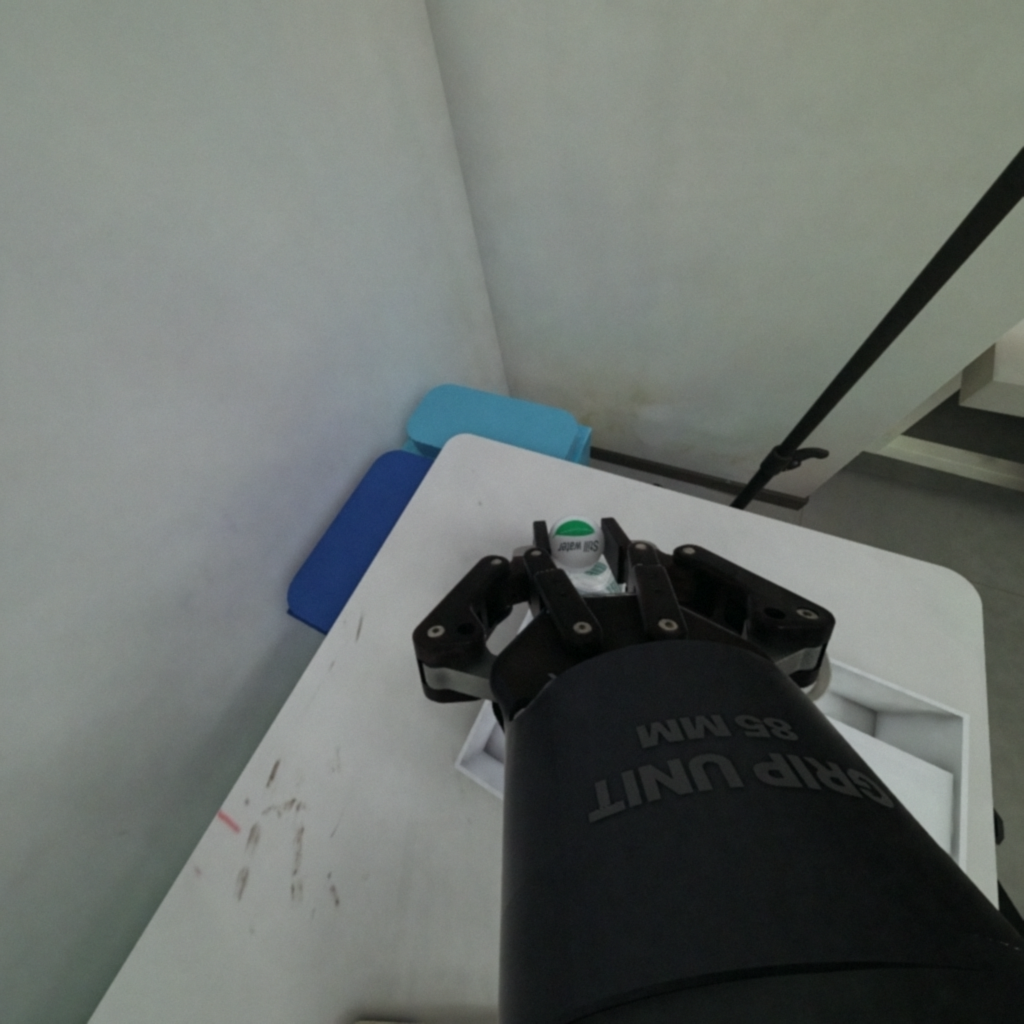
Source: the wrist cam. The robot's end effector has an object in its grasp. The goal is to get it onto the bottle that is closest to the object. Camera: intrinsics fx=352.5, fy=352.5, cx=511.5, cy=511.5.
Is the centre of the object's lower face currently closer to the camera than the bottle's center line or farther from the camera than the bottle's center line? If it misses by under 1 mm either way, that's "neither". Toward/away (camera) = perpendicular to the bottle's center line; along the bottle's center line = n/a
Farther

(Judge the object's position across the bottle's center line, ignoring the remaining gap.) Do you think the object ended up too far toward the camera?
No

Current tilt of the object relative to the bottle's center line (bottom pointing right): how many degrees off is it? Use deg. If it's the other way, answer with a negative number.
-6.7

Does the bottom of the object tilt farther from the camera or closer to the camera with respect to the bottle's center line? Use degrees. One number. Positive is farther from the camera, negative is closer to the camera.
6.4
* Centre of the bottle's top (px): (591, 557)
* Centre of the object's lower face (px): (573, 546)
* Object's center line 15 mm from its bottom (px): (576, 540)
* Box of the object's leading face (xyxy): [546, 520, 601, 574]
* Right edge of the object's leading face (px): (601, 550)
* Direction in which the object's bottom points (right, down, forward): [0.05, 0.33, 0.94]
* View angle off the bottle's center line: 19.1 deg
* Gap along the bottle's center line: 4.9 mm
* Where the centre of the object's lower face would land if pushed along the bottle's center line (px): (573, 549)
